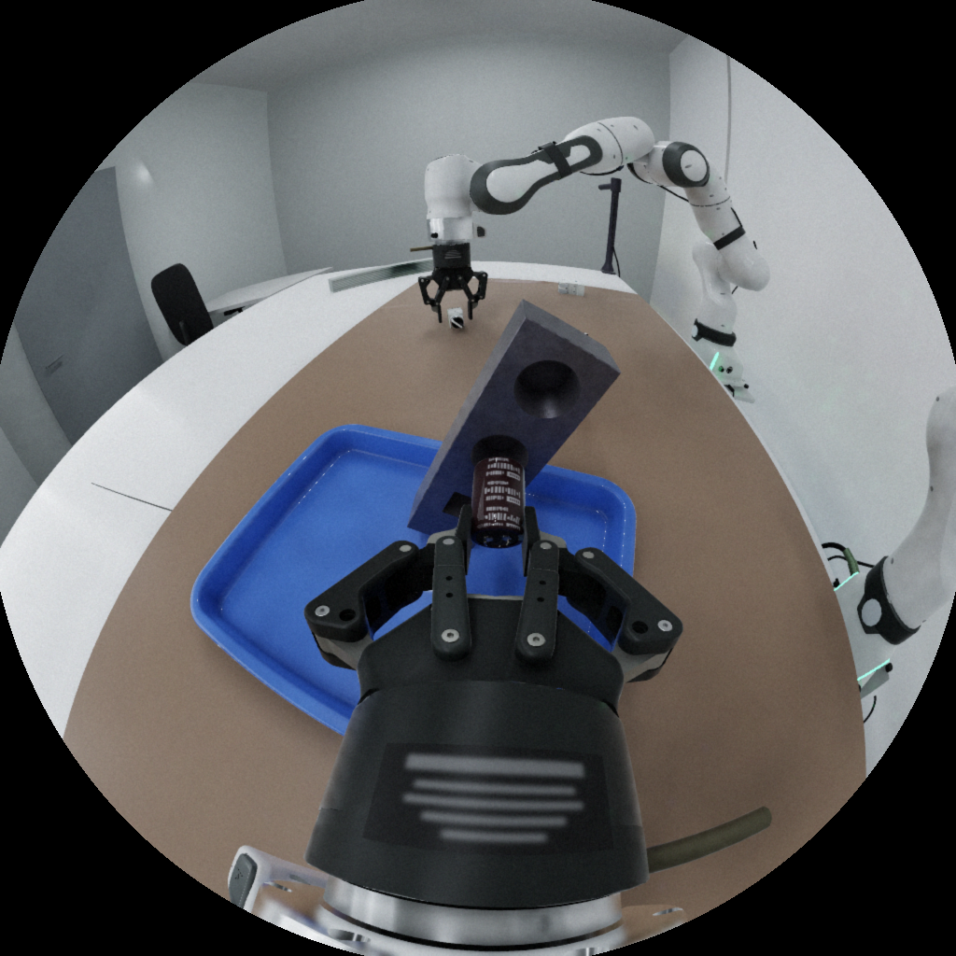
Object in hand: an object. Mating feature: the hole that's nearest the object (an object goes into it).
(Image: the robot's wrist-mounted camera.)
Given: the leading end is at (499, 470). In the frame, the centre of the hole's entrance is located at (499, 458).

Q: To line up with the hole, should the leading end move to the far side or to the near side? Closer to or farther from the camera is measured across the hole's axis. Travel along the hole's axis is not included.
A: near side

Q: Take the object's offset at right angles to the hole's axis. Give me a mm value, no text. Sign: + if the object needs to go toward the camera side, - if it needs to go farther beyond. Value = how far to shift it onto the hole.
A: 4.3

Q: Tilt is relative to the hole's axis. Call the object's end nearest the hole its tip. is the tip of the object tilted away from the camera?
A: no

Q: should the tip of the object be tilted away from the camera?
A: yes
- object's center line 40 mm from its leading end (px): (497, 532)
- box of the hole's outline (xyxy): [470, 434, 528, 478]
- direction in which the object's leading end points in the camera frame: [0.06, -0.83, 0.55]
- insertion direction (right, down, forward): [0.08, -0.70, 0.71]
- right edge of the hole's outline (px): (528, 459)
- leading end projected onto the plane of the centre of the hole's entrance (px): (499, 463)
